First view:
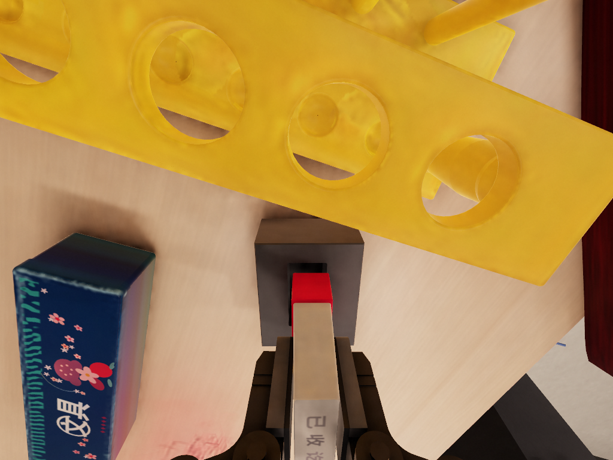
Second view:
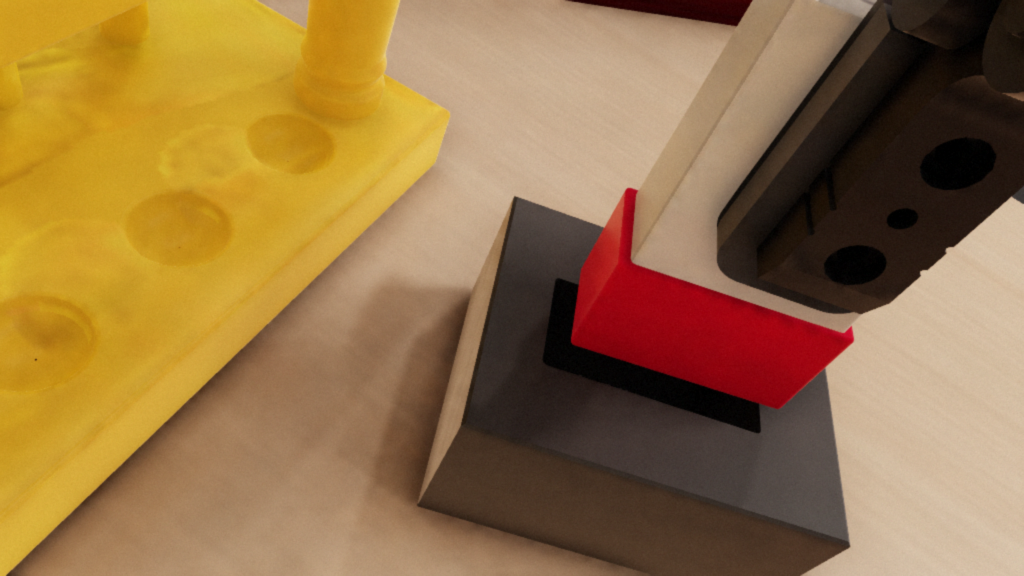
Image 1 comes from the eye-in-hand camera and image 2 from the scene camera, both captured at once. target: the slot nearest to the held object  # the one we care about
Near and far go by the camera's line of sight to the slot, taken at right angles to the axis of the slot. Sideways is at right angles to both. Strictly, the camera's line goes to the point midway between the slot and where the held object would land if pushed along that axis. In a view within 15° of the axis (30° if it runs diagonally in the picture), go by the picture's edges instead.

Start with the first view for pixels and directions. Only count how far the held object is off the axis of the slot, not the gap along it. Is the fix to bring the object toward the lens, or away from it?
Toward the lens, 2.3 mm.

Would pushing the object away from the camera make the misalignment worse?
Yes

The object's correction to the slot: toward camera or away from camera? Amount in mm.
Toward camera, 2.3 mm.

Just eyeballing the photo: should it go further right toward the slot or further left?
It should go further left.

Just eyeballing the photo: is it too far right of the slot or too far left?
It's too far right.
